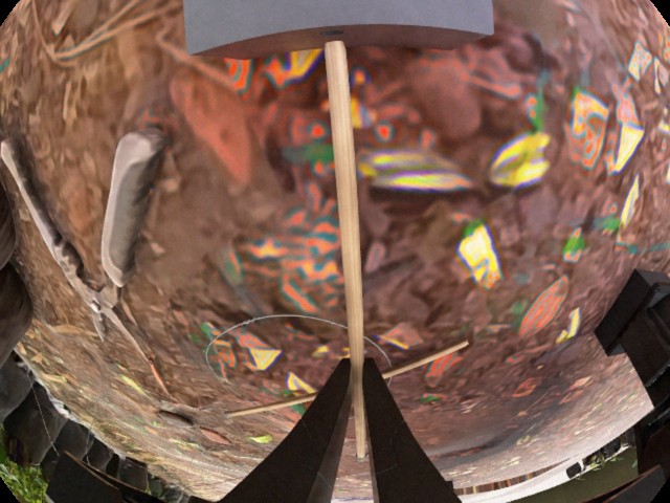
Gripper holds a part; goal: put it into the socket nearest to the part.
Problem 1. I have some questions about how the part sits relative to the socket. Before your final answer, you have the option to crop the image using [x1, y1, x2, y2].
[260, 0, 400, 140]
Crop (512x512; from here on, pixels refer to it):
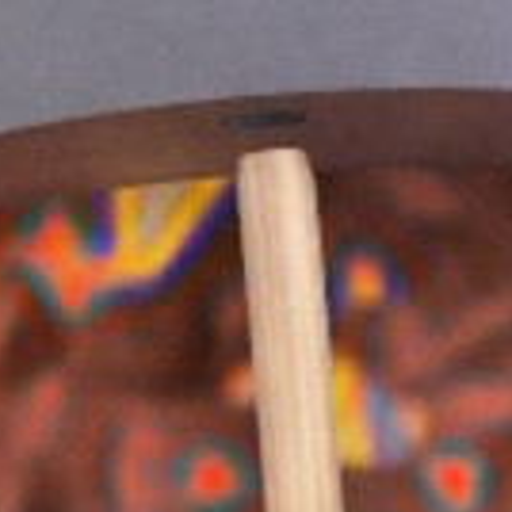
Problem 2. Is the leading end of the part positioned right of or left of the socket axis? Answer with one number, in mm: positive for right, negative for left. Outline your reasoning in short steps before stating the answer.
Leading end at (273, 157), socket at (262, 120)
Gap along the axis ≈ 3.1 mm
Pushed straight in, it lands at (271, 115)
Its miss has a component of 8.9 px right
Scale that way ≈ 14.79 px/mm
Offset = 8.9 / 14.79 = 0.6 mm
Final answer: 0.6
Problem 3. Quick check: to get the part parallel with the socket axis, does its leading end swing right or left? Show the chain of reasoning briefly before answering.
Leading end at (273, 157)
10 mm back along its center line: (286, 291)
If it were straight, that would be at (282, 292)
The difference has a component of 4.0 px right
At about 14.76 px/mm, that's 4.0 / 14.76 = 0.3 mm
Its back end leans asin(0.3 / 10) = 2° that way, so its leading end points left
Final answer: Right
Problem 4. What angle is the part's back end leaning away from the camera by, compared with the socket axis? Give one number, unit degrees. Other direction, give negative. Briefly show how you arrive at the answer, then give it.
If it were straight, the part would be seen about 80° from end-on
It's seen about 73° from end-on
Its back end leans 80 - 73 = 7° closer to the camera, so its leading end points farther from the camera
Final answer: -7
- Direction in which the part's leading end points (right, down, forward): [-0.08, -0.89, -0.44]
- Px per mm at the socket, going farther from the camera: 2.7
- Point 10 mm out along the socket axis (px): (271, 252)
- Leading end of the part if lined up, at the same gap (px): (265, 161)
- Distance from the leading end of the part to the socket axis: 1.6 mm
